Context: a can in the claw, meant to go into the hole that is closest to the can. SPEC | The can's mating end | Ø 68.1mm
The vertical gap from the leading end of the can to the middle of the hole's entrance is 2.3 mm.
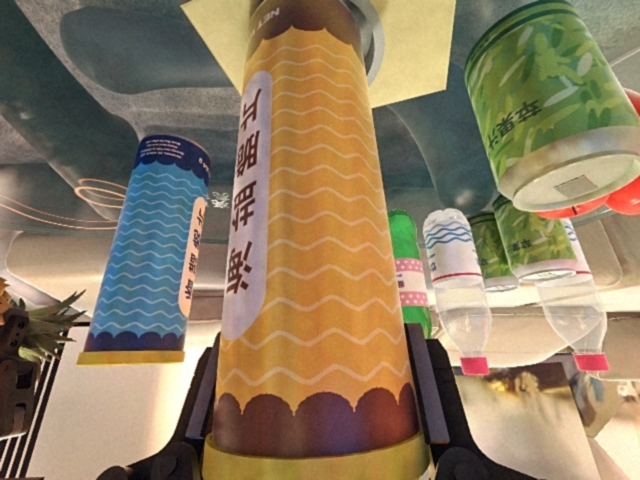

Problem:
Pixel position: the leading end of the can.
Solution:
(304, 52)
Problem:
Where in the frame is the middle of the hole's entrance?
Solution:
(317, 58)
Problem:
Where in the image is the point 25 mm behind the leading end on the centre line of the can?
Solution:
(305, 81)
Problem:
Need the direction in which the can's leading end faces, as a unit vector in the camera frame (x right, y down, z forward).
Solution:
[-0.04, -0.92, 0.39]
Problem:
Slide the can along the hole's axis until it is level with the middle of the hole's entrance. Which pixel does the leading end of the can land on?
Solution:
(304, 50)
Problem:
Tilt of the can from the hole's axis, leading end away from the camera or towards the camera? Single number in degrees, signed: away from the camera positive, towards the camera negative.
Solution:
1
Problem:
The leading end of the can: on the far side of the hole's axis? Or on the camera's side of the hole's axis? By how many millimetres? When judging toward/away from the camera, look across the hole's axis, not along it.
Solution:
5.1 mm to the camera's side
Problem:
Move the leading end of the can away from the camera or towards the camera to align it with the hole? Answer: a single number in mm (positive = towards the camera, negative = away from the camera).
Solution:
-5.1
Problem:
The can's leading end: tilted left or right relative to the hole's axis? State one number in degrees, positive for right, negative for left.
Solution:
-1
